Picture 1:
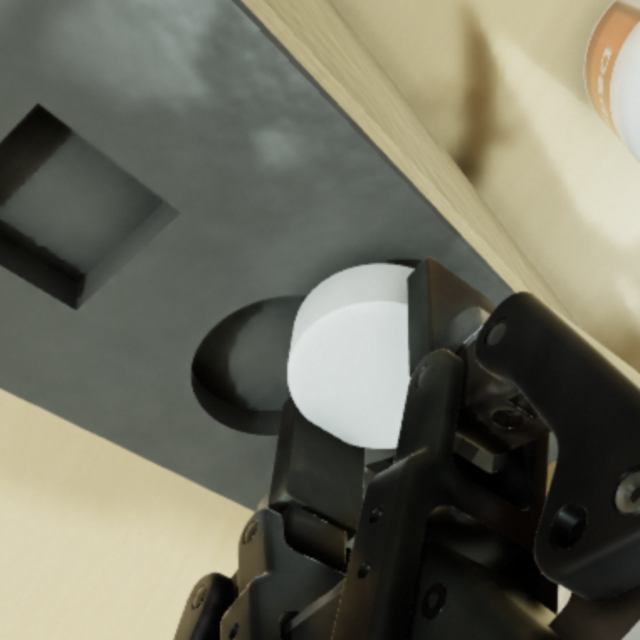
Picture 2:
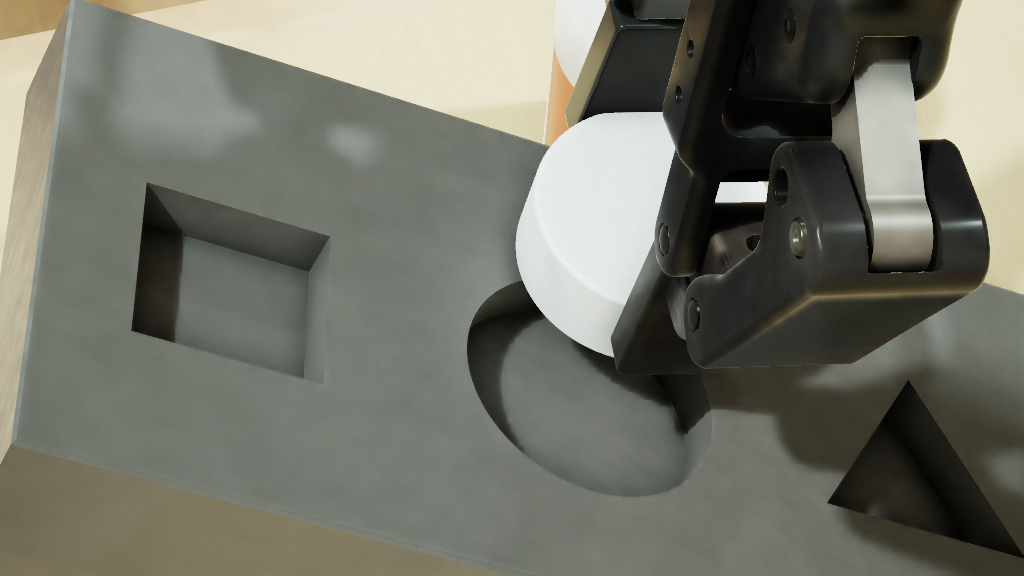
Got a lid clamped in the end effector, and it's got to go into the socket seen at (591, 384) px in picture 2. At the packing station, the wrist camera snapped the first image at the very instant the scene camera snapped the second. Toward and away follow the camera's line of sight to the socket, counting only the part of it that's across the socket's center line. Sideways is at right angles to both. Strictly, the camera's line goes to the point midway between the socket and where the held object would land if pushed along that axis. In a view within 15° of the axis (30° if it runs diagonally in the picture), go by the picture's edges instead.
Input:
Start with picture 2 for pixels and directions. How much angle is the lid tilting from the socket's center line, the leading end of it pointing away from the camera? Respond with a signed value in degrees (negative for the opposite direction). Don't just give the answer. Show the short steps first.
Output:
Leading end at (634, 259)
10 mm back along its center line: (647, 228)
If it were straight, that would be at (659, 224)
The difference has a component of 8.7 px nearer to the camera
At about 3.6 px/mm, that's 8.7 / 3.6 = 2.4 mm
Its back end leans asin(2.4 / 10) = 14° that way, so its leading end points further from the camera
=> 14
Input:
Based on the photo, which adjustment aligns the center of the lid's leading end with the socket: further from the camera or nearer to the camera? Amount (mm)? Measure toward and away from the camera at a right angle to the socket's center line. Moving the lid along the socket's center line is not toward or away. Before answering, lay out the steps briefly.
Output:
Picture 2: leading end at (634, 259), socket at (591, 384)
Picture 1: leading end at (382, 340), socket at (286, 370)
Let g be the gap along the axis, d the offset away from picture 2's camera, and s the offset to the right in picture 2
s ≈ -6.7 mm
In picture 2 it looks 23.1 mm out along the axis: 0.73 g + 0.68 d + 0.01 s = 23.1
In picture 1 it looks 24.8 mm across the axis (right is positive): 1.0 d + 0.1 s = 24.8
Solving: g = 8.0 mm, d = 25.5 mm
=> 25.5 mm nearer
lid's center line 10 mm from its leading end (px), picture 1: (381, 364)
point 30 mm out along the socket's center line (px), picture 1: (307, 454)
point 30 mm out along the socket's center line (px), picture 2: (666, 280)
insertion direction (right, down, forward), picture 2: [-0.41, 0.61, 0.68]
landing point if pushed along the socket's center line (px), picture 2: (616, 284)
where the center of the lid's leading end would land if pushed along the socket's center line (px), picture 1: (375, 321)
